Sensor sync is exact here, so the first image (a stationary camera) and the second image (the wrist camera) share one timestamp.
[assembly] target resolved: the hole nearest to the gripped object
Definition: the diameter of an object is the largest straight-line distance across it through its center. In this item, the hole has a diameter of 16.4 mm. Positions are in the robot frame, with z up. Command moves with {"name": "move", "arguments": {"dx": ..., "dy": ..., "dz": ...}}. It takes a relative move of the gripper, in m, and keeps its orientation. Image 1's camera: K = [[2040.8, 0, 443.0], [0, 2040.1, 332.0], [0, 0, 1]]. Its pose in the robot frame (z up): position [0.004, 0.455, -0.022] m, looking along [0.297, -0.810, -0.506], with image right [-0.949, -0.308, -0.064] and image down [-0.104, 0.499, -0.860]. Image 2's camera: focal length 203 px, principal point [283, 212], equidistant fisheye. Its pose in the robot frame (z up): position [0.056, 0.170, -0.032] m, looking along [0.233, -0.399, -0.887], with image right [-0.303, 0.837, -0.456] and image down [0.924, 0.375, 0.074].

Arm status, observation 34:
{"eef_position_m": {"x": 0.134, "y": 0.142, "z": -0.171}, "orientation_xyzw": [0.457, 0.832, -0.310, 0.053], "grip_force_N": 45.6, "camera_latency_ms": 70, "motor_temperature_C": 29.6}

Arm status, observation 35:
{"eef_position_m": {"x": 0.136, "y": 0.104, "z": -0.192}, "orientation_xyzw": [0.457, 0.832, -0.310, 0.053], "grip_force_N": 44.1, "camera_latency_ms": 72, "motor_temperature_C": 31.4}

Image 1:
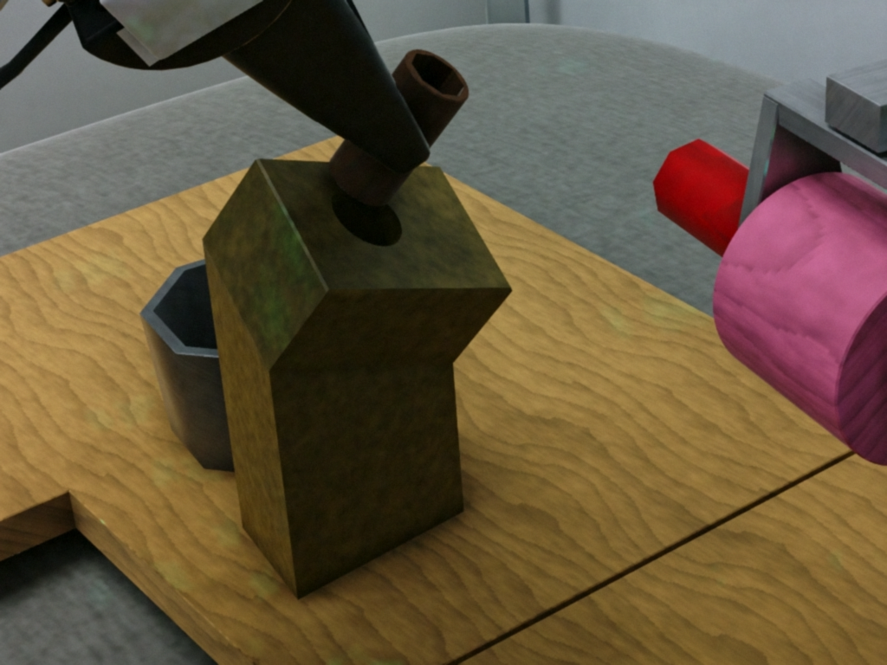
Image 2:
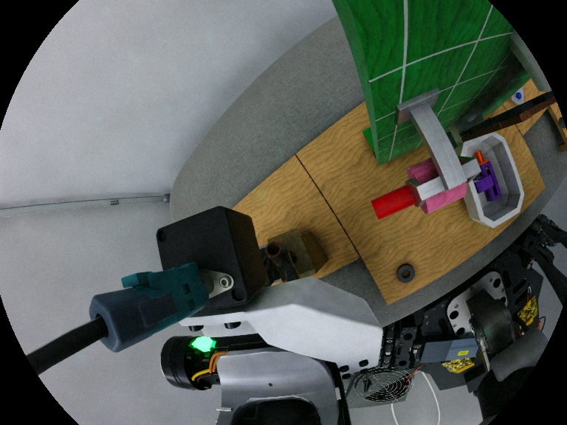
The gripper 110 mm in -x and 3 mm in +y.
{"name": "move", "arguments": {"dx": -0.110, "dy": 0.003, "dz": 0.000}}
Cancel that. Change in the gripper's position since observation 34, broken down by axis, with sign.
{"x": 0.002, "y": -0.038, "z": -0.021}
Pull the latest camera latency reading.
72 ms
